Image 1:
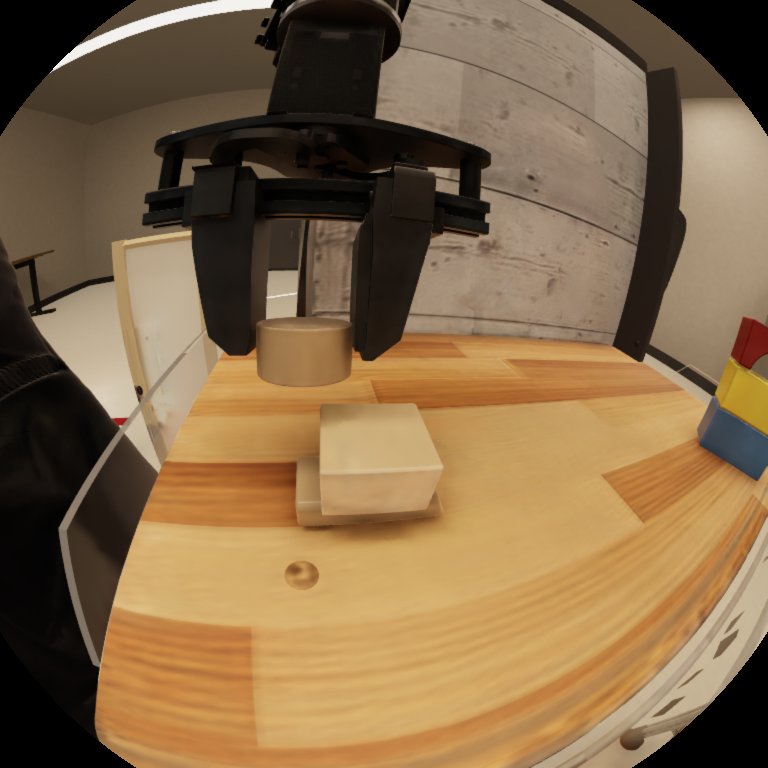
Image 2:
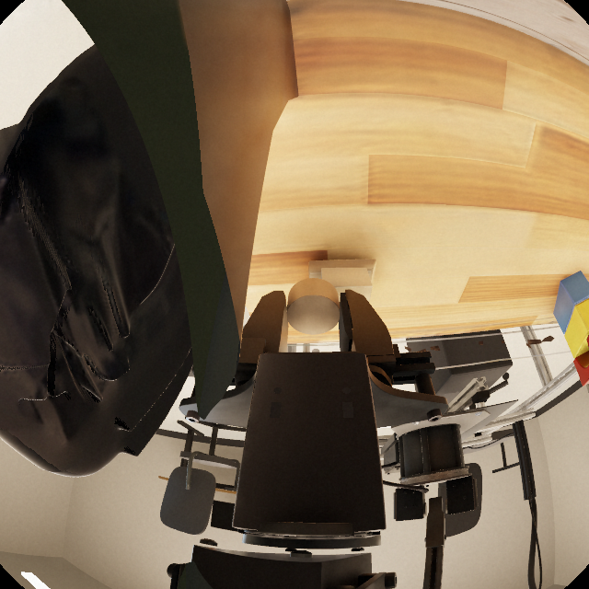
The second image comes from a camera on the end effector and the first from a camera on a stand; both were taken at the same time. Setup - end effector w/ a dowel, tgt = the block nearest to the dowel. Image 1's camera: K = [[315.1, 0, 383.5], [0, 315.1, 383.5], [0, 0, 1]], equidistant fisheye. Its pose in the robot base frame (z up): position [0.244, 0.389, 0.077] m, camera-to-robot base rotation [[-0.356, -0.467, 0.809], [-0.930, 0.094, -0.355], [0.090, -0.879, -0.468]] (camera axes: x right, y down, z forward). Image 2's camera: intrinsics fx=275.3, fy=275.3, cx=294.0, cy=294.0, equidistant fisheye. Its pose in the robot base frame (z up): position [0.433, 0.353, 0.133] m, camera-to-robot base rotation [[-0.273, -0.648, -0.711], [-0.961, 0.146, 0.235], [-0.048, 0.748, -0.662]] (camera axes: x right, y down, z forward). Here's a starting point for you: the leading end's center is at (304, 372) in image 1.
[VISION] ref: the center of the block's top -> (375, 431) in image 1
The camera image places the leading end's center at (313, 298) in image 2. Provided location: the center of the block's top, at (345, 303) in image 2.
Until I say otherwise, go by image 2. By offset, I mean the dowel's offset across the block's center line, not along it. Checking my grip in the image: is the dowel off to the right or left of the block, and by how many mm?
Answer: Left, 18.2 mm

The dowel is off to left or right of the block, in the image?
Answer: Left

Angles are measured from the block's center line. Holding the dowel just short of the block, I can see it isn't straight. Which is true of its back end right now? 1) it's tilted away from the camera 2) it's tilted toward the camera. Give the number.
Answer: 2

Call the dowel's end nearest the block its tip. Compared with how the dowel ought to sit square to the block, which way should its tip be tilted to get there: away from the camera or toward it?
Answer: Toward it

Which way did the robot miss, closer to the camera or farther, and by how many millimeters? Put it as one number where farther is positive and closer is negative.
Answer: -16.9 mm

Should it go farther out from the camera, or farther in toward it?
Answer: Farther out from the camera, 16.9 mm.
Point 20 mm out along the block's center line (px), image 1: (382, 362)
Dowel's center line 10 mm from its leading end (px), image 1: (304, 338)
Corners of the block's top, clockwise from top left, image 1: (320, 402), (416, 401), (445, 467), (318, 472)
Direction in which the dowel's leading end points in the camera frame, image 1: [-0.07, 0.95, 0.30]
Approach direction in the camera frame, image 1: [-0.09, 0.88, 0.47]
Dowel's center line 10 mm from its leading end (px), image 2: (313, 310)
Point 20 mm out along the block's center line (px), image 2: (348, 331)
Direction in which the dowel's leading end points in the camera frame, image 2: [0.05, -0.62, 0.78]
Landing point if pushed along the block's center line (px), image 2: (313, 285)
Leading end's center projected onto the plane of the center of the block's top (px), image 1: (305, 400)
